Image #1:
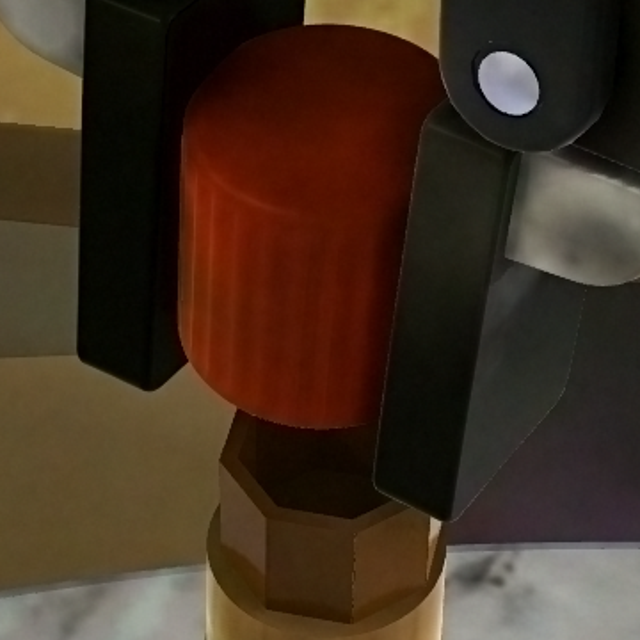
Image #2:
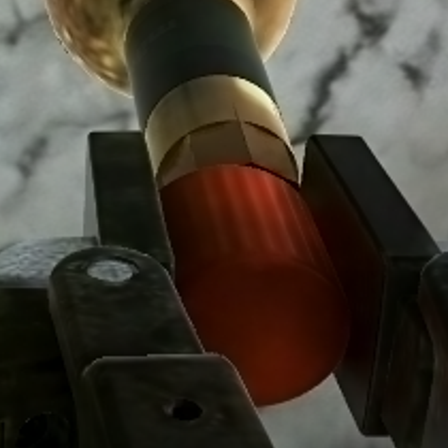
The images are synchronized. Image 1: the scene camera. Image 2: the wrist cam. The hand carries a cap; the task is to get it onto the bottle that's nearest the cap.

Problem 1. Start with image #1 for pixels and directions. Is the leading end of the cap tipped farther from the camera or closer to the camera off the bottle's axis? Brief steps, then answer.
If it were straight, the cap would be seen about 45° from end-on
It's seen about 43° from end-on
Its tail end leans 45 - 43 = 2° closer to the camera, so its leading end points farther from the camera
=> Farther
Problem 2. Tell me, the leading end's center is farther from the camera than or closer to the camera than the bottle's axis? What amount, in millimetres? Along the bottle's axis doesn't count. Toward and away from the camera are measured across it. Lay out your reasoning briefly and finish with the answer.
Image #1: leading end at [319, 319], bottle at [334, 445]
Image #2: leading end at [223, 239], bottle at [239, 223]
Let g be the gap along the axis, d the offset away from image #1's camera, and s the offset to the right in image #1
s ≈ -1.5 mm
In image #1 it looks 10.1 mm out along the axis: 0.67 g + 0.74 d = 10.1
In image #2 it looks 1.5 mm out along the axis: 0.56 g - 0.81 d - 0.17 s = 1.5
Solving: g = 9.5 mm, d = 5.0 mm
=> Farther, 5.0 mm
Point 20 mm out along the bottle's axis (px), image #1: [339, 268]
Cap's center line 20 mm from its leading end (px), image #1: [322, 139]
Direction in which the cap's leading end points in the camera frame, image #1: [-0.08, 0.69, 0.72]
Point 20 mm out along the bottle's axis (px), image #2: [264, 313]
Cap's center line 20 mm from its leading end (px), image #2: [251, 343]
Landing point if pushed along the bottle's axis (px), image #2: [213, 200]
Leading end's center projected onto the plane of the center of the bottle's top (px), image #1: [317, 400]
